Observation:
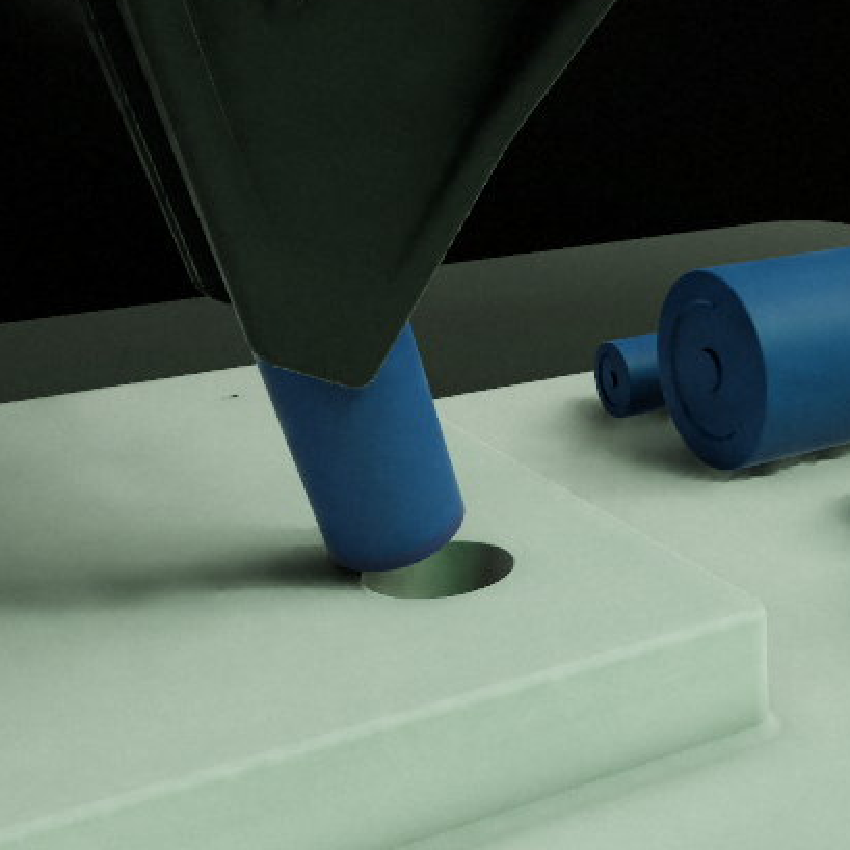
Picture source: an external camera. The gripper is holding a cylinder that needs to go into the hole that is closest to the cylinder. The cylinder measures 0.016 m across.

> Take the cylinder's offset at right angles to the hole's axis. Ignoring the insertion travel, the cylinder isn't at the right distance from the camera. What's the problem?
It's too far from the camera.
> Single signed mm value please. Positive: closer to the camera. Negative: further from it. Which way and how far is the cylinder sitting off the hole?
-3.3
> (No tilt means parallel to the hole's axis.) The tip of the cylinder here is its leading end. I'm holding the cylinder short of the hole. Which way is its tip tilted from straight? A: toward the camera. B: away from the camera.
B
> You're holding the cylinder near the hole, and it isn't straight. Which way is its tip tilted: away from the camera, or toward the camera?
away
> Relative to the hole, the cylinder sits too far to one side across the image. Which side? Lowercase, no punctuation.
left
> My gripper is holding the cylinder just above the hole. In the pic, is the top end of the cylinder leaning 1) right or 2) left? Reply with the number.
2
